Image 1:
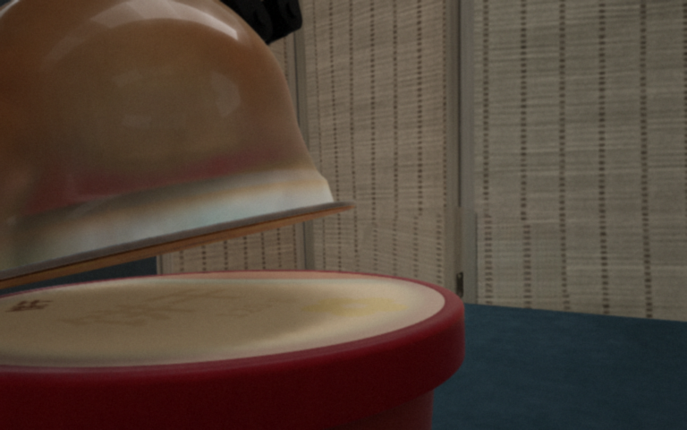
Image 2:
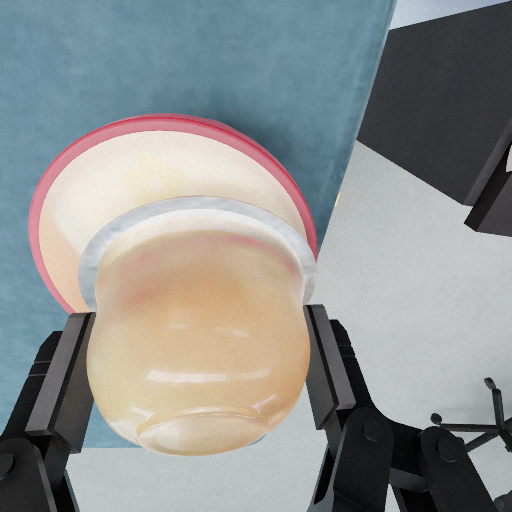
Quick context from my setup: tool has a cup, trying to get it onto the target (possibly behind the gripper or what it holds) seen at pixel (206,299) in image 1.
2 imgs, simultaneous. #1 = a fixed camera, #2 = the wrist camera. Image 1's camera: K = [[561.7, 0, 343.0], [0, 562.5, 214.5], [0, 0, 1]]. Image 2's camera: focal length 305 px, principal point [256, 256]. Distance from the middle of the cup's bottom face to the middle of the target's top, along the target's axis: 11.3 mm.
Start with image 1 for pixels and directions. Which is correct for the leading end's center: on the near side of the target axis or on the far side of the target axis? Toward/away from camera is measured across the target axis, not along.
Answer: Near side
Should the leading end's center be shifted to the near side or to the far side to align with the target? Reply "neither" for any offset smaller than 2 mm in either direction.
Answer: Far side
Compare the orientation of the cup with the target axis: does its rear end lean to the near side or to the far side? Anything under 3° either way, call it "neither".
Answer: Far side
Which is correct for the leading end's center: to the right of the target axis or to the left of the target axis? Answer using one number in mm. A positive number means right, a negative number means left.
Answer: -13.2
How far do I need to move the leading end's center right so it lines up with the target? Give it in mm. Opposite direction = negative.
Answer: 13.2
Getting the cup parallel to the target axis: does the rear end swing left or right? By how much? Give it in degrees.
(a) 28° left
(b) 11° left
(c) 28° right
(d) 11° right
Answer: d
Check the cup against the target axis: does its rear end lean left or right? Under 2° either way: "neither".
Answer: Left
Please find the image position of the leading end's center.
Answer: [145, 255]
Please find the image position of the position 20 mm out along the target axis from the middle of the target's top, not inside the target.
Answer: [204, 214]
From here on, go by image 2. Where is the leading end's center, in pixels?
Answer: [206, 297]
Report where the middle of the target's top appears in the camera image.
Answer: [180, 268]
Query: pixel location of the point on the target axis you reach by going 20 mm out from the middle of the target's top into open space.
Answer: [171, 298]
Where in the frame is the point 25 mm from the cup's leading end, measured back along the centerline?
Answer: [206, 351]
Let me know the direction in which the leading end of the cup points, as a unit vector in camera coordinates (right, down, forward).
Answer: [-0.11, -0.68, 0.73]
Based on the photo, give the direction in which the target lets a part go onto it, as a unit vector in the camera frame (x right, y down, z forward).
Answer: [-0.05, -0.53, 0.85]
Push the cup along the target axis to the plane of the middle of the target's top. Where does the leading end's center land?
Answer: [208, 280]
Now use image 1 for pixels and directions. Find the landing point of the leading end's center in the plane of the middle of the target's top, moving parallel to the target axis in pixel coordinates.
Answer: [146, 306]
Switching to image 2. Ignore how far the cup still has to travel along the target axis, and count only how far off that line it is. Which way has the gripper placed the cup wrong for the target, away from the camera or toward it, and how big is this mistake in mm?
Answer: Away from the camera, 4.0 mm.
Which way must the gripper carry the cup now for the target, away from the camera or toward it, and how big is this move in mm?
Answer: Toward the camera, 4.0 mm.
